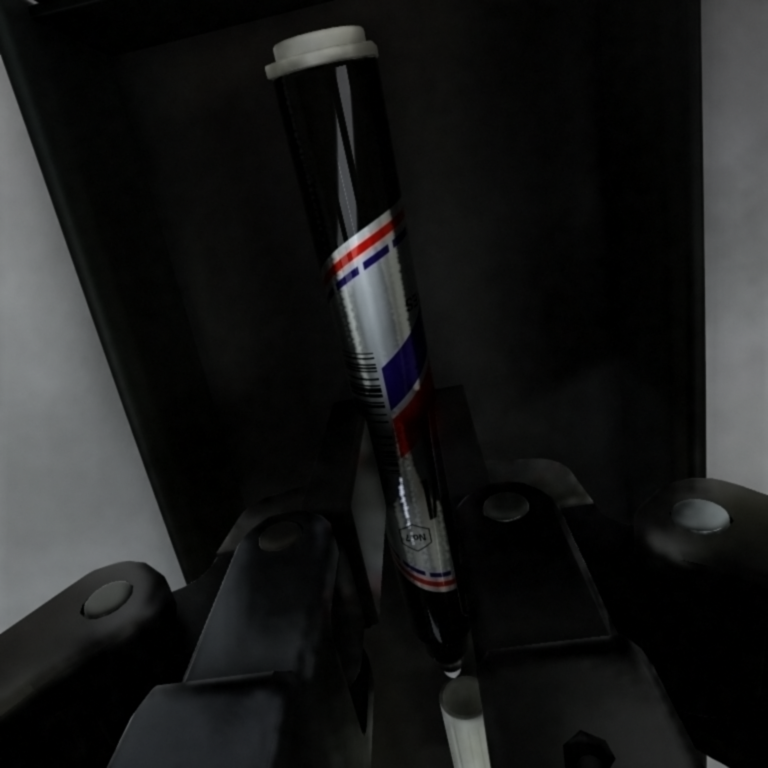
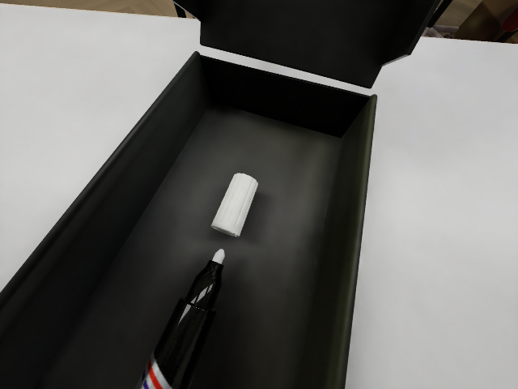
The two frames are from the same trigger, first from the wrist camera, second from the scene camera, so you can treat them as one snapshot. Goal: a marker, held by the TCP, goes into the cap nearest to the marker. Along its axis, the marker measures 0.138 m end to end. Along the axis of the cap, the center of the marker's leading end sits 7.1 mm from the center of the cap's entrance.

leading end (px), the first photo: (453,675)
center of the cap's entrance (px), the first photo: (465,694)
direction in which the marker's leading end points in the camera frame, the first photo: [0.19, 0.87, 0.45]
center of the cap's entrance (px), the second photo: (224,231)
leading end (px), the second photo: (222,249)
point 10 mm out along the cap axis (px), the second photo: (215,254)
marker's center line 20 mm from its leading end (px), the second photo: (200,300)
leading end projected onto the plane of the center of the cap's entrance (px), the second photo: (228,233)
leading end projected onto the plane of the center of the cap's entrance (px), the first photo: (458,697)
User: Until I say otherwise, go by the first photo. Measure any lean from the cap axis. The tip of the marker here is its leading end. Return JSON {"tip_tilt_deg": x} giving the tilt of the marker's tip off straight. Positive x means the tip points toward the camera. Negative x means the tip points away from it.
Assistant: {"tip_tilt_deg": -9}
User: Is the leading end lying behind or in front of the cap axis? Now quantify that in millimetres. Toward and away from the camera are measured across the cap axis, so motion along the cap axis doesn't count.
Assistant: in front, 0.2 mm
